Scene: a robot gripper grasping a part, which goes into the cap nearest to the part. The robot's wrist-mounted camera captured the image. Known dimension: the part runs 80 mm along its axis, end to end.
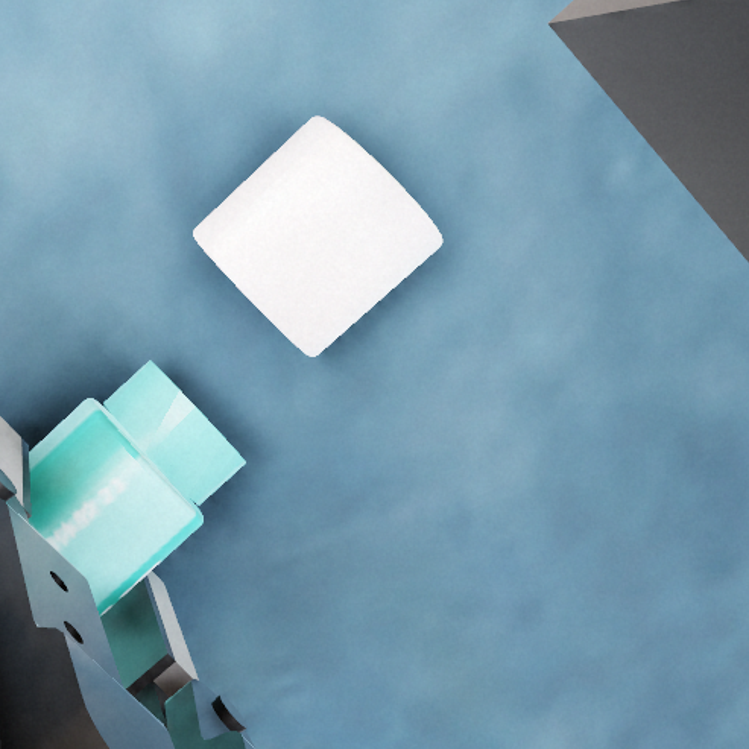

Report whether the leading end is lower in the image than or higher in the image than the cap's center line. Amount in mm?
7.3 mm lower

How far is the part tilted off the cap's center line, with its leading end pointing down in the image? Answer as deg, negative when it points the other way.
-1

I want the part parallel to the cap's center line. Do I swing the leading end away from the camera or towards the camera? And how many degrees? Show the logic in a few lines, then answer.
Leading end at (197, 410)
20 mm back along its center line: (101, 499)
If it were straight, that would be at (102, 495)
The difference has a component of 5.1 px towards the camera
At about 1.65 px/mm, that's 5.1 / 1.65 = 3.1 mm
Its back end leans asin(3.1 / 20) = 9° that way, so its leading end points away from the camera
So: 9° towards

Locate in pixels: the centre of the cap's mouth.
(250, 295)

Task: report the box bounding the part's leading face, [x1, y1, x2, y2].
[150, 360, 246, 461]

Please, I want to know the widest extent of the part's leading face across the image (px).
140

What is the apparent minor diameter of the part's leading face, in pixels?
3

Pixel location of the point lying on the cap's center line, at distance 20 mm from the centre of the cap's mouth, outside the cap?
(152, 385)

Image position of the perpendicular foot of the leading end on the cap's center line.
(164, 374)

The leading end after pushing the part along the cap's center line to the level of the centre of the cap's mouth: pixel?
(285, 331)
